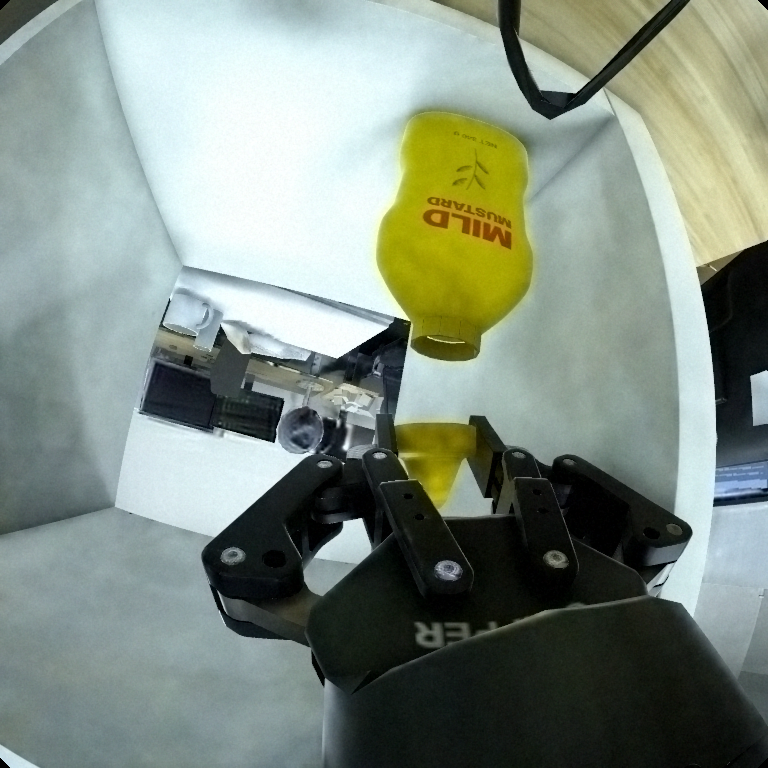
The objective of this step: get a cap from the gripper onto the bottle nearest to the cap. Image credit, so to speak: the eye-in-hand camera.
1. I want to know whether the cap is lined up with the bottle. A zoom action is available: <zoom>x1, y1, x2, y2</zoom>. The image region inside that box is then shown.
<zoom>260, 280, 530, 550</zoom>
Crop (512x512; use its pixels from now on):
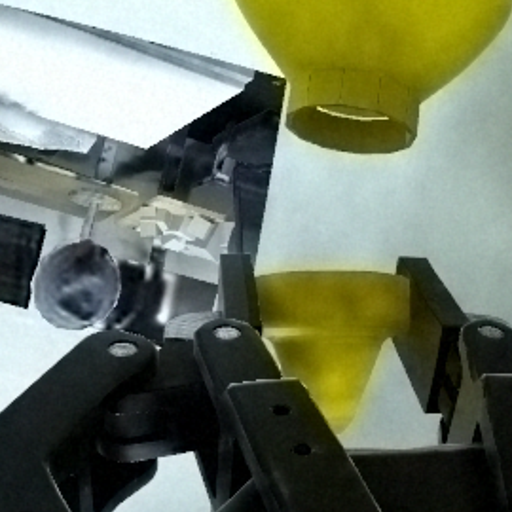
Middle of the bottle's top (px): (349, 131)
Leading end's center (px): (327, 282)
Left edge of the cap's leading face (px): (245, 282)
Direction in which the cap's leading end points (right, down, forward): [0.02, -0.97, 0.26]
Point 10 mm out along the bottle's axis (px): (344, 170)
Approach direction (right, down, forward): [0.17, -0.95, 0.24]

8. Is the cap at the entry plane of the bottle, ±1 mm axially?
No
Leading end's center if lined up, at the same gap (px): (328, 280)
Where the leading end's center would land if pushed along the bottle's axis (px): (348, 135)
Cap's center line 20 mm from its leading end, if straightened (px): (313, 367)

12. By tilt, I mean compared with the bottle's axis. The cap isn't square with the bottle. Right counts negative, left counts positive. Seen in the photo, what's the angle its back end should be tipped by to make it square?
8.8°

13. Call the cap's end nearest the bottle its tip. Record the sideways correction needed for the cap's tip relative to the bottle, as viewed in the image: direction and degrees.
Right, 8.8°

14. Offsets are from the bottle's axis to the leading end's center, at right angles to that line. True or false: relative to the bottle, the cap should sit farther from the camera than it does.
False

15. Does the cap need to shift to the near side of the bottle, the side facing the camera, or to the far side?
near
